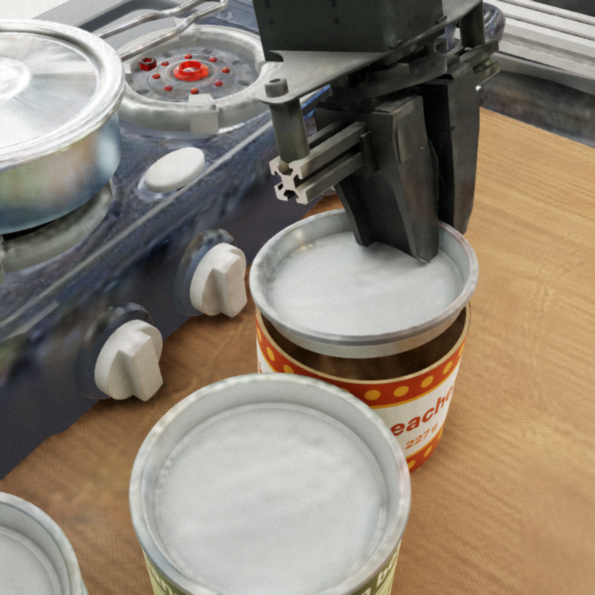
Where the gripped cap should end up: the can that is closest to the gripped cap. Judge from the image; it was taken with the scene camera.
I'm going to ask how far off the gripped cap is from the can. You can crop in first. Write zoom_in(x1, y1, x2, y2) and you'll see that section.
zoom_in(120, 200, 490, 570)
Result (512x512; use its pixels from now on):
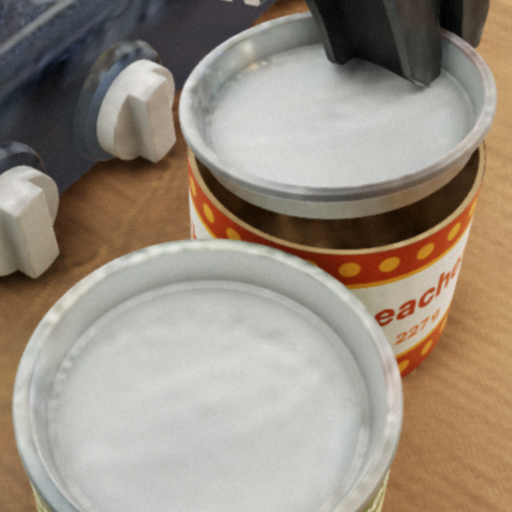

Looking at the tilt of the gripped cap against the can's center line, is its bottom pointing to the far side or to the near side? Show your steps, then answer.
If it were straight, the gripped cap would be seen about 46° from end-on
It's seen about 52° from end-on
Its top leans 52 - 46 = 6° to the far side, so its bottom points to the near side
Answer: near side

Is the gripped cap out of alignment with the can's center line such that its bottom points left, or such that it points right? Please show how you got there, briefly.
Bottom at x=337, y=125
10 mm back along its center line: x=334, y=88
If it were straight, that would be at x=340, y=91
The difference has a component of 5.8 px left
At about 4.77 px/mm, that's 5.8 / 4.77 = 1.2 mm
Its top leans asin(1.2 / 10) = 7° that way, so its bottom points right
Answer: right

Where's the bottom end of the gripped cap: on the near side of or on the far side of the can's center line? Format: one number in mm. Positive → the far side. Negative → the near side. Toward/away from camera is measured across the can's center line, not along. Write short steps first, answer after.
Bottom at x=337, y=125, can at x=335, y=141
Gap along the axis ≈ 5.9 mm
Pushed straight in, it lands at x=335, y=145
Its miss has a component of 3.6 px to the near side
Scale that way ≈ 3.2 px/mm
Offset = 3.6 / 3.2 = 1.1 mm
Answer: -1.1
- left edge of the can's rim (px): x=194, y=128
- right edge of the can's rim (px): x=480, y=155
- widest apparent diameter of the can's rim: 286 px
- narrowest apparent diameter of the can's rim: 200 px
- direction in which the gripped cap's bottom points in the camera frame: [0.10, 0.78, 0.61]
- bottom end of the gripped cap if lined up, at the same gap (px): x=337, y=122
